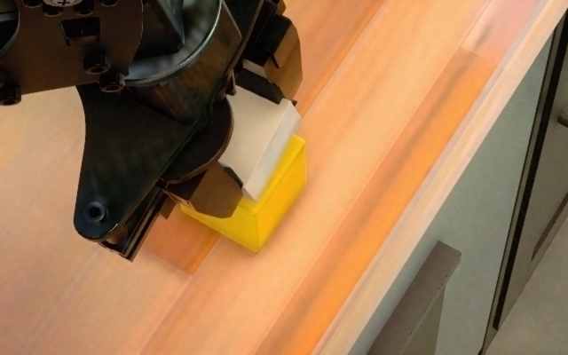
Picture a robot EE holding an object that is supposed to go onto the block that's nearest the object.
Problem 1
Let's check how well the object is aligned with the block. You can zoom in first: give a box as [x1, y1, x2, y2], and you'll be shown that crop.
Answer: [130, 40, 350, 260]
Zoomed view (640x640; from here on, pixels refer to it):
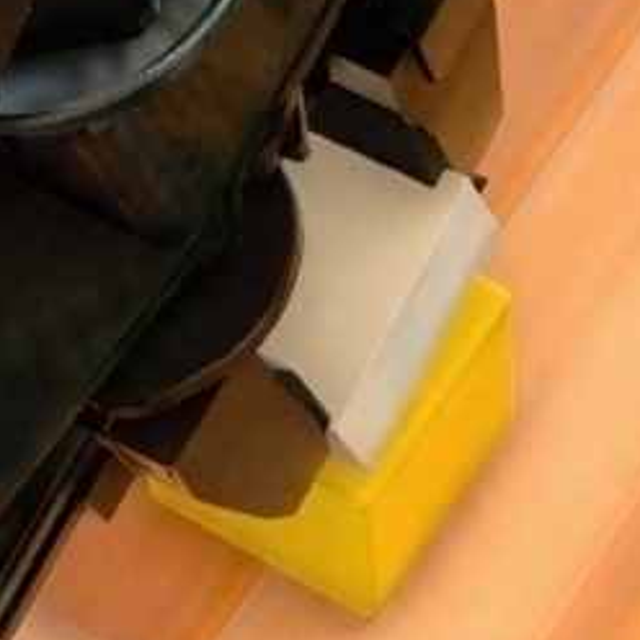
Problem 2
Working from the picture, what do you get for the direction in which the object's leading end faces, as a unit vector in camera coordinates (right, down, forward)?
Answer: [0.23, 0.30, 0.93]
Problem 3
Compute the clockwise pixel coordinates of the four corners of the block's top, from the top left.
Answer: (277,161), (517,289), (364,510), (121,376)
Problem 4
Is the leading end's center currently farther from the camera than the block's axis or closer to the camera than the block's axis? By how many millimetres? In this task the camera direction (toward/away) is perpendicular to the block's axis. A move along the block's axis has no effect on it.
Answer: 0.3 mm closer
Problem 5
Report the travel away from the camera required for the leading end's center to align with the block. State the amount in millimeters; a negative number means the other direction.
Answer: +0.3
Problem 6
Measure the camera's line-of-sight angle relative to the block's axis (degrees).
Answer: 28
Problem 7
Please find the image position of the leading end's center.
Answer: (314,296)
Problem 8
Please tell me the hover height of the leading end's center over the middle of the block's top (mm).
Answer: 8.6
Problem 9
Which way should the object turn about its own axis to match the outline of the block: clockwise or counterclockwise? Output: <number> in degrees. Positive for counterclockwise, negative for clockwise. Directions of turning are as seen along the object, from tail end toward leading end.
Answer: -3
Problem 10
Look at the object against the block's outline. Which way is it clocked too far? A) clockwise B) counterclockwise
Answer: B
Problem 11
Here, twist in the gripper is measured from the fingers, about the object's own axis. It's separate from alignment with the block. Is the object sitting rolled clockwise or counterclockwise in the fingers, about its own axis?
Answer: Counterclockwise
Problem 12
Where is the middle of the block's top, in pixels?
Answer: (319,332)
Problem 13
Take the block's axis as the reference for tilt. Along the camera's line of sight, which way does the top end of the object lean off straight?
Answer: Toward the camera
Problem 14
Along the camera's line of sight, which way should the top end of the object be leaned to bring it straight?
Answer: Away from the camera
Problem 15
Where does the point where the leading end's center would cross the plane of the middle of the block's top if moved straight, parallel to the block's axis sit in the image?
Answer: (318,335)
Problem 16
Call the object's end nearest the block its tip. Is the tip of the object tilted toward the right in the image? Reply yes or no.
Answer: yes
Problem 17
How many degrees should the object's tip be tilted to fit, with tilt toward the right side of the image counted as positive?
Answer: -13°
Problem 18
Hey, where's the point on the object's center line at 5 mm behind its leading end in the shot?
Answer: (301,280)
